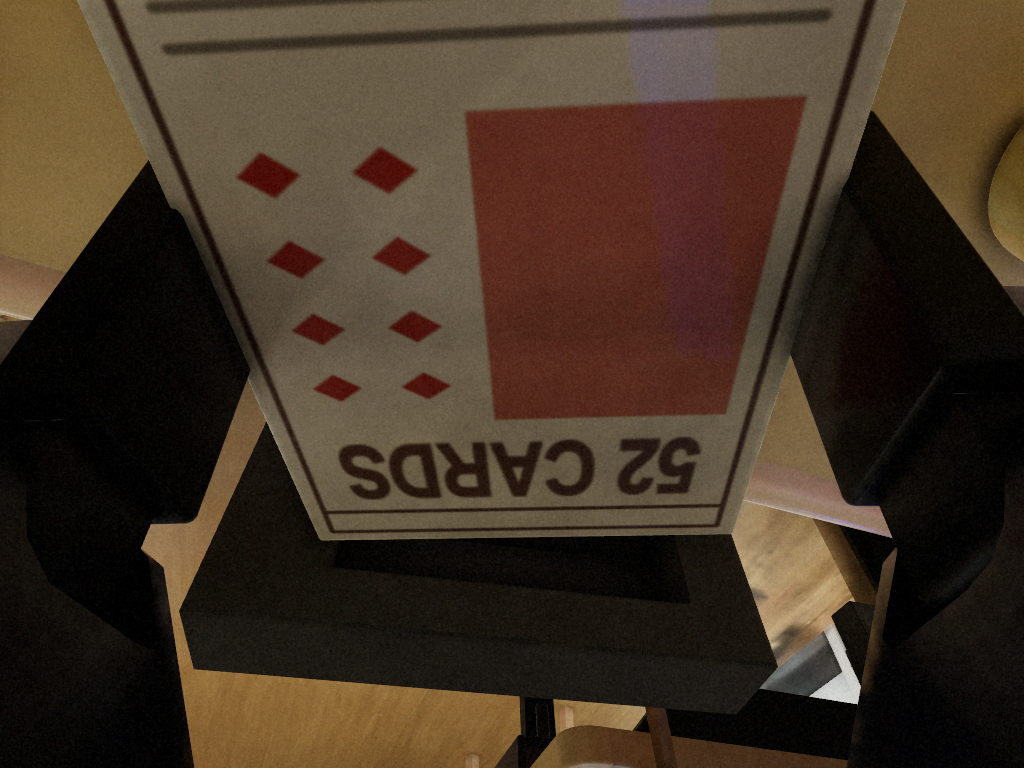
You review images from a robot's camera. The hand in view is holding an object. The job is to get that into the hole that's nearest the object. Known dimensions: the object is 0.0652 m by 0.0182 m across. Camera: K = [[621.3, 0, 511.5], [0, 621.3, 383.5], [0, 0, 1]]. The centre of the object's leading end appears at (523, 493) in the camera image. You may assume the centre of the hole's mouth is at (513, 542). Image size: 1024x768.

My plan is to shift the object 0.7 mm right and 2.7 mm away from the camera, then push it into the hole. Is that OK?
No. Swing the object's back end 12 degrees right and 7 degrees away from the camera, pivoting on its leading end. Then make that move, and guide it straight in.
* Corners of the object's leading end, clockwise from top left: (342, 456), (708, 448), (734, 536), (318, 542)
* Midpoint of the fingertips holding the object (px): (509, 177)
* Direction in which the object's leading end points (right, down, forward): [0.05, 0.74, 0.67]
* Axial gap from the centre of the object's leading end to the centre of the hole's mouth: 16.2 mm
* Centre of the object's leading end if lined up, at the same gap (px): (530, 483)
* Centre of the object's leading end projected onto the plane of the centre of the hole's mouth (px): (506, 552)
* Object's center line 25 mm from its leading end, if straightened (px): (557, 376)
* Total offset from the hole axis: 2.8 mm
